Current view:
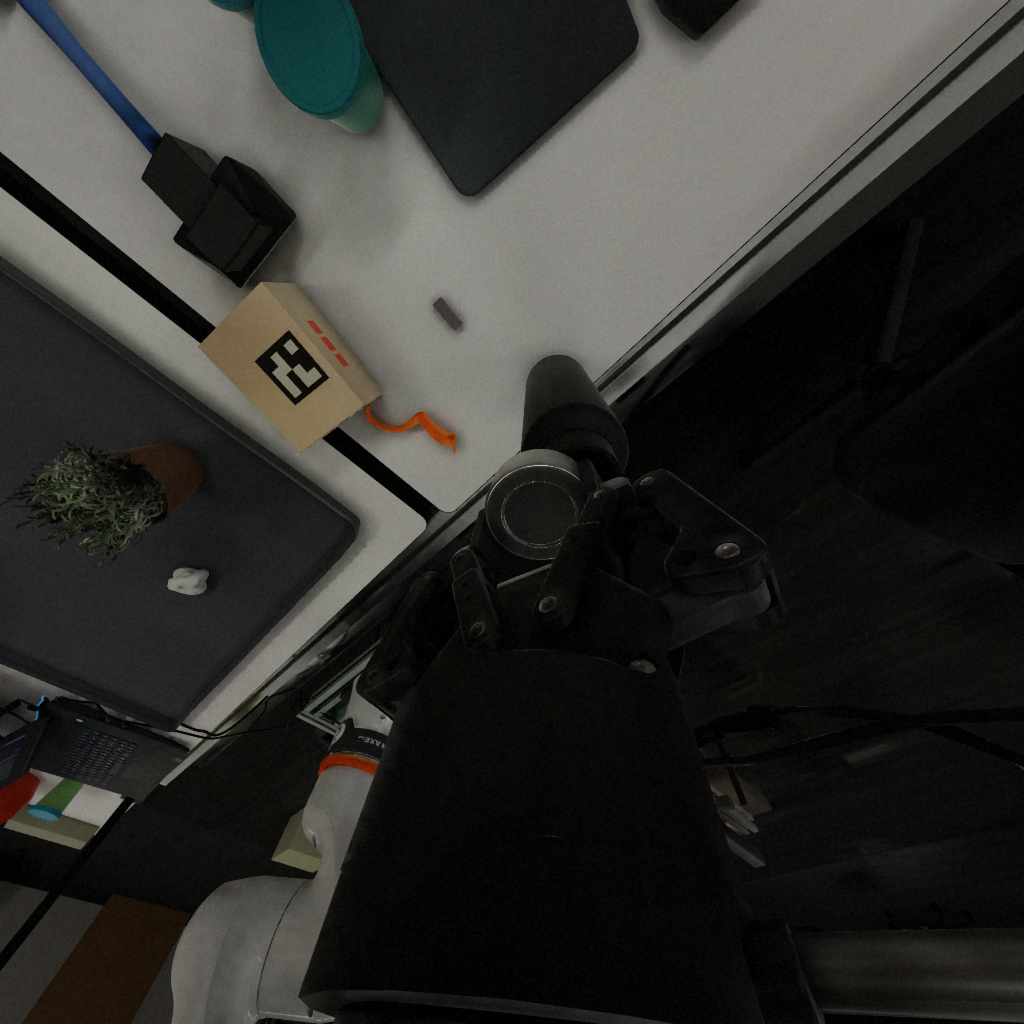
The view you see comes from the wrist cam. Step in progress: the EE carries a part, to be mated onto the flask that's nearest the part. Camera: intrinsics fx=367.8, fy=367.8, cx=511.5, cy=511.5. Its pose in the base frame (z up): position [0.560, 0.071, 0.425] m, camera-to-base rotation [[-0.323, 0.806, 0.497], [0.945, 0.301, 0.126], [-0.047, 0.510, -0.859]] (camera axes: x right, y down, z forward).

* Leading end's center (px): [540, 497]
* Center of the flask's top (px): [581, 484]
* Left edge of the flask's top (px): [538, 491]
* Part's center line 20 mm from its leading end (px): [539, 514]
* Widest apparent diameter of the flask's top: 86 px
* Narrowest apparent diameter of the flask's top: 75 px
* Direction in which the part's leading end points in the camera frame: [0.10, -0.48, 0.87]
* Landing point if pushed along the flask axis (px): [540, 488]
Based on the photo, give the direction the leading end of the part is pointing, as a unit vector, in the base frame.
[0.01, 0.06, -1.00]
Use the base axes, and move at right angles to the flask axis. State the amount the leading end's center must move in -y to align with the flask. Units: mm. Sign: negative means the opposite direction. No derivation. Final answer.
-21.1
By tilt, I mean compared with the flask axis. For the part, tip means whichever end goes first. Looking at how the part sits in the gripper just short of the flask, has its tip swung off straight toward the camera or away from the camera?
Its tip has swung 2° away from the camera.
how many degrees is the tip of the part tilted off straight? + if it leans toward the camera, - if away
-2°
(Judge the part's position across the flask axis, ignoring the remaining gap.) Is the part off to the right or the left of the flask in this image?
The left
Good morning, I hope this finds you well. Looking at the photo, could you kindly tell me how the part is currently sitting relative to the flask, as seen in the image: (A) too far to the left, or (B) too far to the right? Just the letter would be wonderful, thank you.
A
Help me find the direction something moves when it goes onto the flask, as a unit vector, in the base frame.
[0.00, 0.00, -1.00]
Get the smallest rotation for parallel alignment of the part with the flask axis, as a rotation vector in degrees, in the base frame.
[-4, 1, 0]
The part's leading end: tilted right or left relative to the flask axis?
Right
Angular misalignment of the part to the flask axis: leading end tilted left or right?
Right
